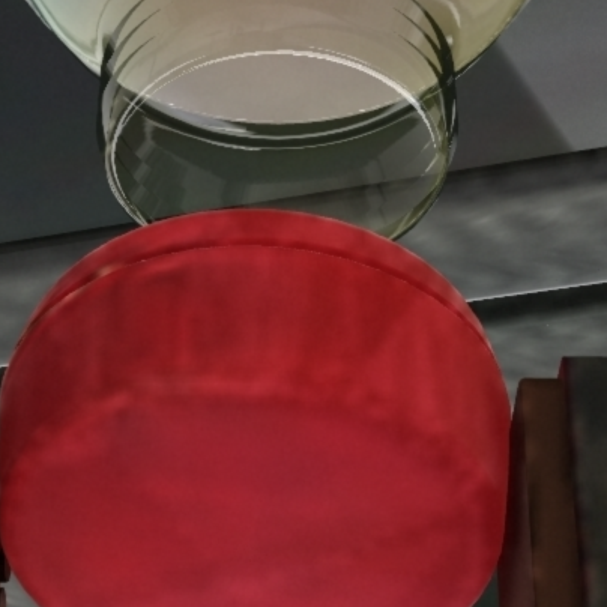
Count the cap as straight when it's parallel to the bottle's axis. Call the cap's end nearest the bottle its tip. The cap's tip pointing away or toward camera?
away
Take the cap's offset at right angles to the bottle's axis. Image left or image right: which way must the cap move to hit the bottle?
Image right
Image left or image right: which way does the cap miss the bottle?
Image left
